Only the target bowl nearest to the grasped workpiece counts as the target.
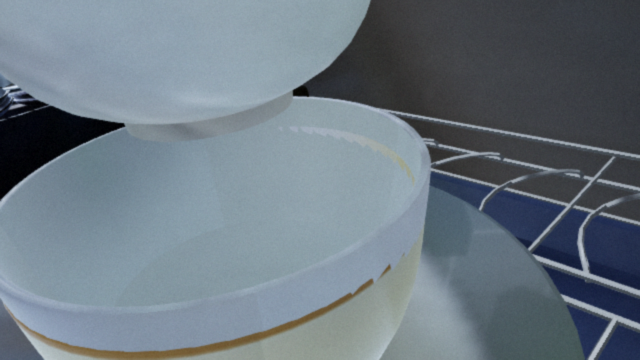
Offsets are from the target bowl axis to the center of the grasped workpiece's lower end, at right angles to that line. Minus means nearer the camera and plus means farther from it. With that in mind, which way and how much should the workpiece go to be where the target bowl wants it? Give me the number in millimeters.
-20.5 mm

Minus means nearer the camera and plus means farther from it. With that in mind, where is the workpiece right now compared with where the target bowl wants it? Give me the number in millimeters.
+20.5 mm

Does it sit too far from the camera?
Yes.

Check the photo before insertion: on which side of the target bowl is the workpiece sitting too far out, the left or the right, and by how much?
The right, 2.7 mm

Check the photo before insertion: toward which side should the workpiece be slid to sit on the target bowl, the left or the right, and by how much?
The left, 2.7 mm
